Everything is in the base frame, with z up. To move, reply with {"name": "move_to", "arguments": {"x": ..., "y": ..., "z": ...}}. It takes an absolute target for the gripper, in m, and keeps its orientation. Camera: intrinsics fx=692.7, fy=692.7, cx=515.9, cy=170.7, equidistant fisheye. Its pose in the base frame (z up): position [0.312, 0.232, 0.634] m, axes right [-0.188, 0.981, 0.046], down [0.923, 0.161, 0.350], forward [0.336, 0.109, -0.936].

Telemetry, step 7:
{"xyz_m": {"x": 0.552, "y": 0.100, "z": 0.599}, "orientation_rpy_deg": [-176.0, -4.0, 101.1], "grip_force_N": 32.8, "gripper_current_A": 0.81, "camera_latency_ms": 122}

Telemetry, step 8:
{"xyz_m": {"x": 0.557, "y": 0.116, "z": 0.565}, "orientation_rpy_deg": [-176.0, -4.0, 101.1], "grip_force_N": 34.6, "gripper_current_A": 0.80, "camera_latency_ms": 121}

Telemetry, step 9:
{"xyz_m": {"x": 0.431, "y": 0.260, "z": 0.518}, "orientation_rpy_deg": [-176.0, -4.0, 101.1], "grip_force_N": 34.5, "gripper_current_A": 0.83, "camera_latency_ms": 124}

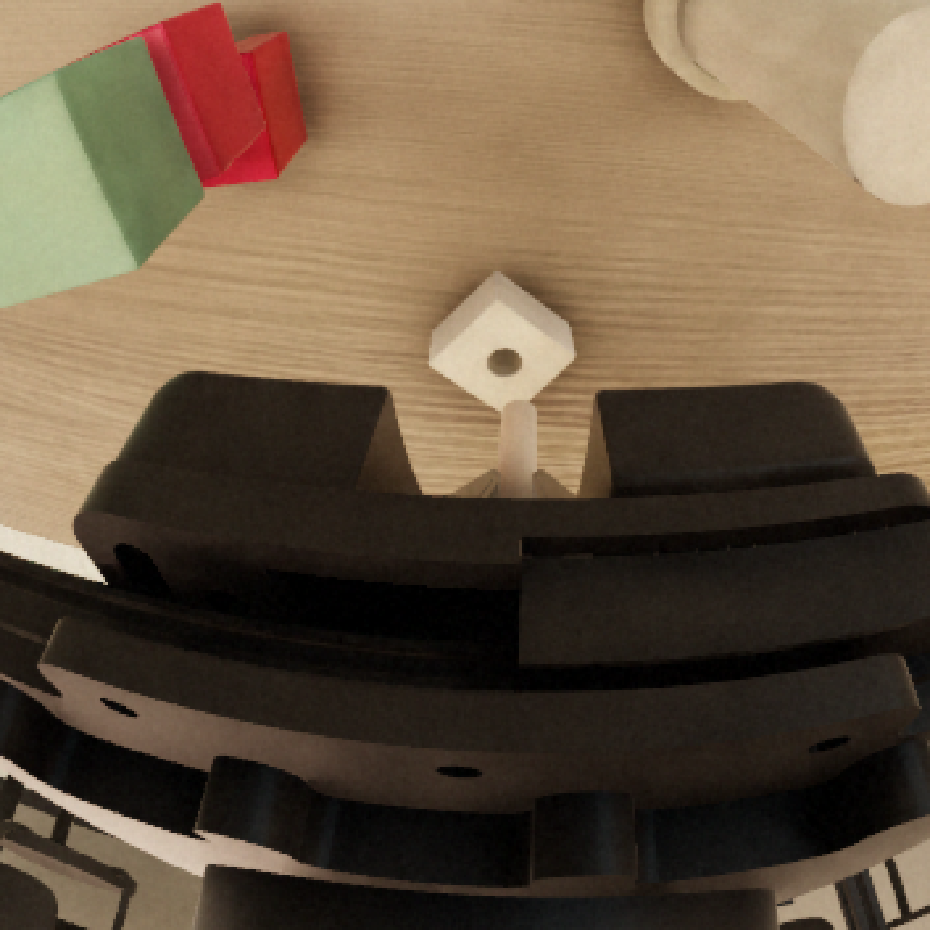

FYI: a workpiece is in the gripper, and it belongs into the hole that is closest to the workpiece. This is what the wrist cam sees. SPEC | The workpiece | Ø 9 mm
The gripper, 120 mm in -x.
{"name": "move_to", "arguments": {"x": 0.311, "y": 0.260, "z": 0.518}}
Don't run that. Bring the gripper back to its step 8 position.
{"name": "move_to", "arguments": {"x": 0.557, "y": 0.116, "z": 0.565}}
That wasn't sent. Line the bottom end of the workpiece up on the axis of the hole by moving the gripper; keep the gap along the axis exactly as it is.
{"name": "move_to", "arguments": {"x": 0.429, "y": 0.257, "z": 0.518}}
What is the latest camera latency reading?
124 ms
